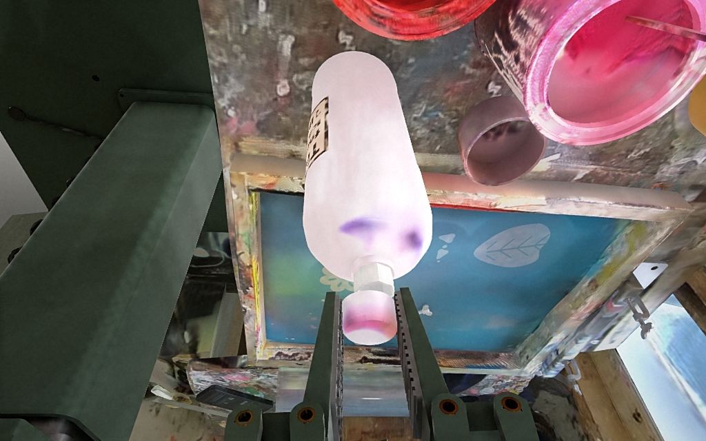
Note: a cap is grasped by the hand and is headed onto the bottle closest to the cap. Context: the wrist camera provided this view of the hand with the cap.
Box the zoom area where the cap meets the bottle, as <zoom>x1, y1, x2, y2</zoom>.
<zoom>330, 240, 440, 350</zoom>
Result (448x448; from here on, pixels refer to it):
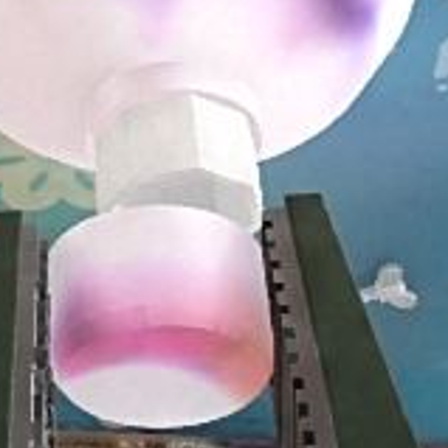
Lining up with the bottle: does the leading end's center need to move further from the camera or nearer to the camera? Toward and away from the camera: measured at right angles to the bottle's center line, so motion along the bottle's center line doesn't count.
Further
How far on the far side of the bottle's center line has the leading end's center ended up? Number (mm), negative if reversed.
-5
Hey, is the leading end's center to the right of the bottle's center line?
No
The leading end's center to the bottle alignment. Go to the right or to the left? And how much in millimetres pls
Right, 4 mm
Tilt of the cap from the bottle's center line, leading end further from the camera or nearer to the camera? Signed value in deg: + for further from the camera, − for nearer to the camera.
0
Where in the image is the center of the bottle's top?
(181, 218)
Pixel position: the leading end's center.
(155, 267)
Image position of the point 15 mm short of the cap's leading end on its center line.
(162, 373)
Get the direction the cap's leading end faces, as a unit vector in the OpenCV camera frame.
[-0.03, -0.69, 0.72]
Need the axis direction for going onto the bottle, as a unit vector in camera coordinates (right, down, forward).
[-0.03, -0.70, 0.72]
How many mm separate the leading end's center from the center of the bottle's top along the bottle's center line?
11 mm
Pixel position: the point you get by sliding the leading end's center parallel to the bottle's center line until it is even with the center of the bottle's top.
(150, 198)
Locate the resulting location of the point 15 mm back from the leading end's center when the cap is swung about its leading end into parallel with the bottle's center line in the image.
(162, 373)
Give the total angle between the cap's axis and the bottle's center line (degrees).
0°
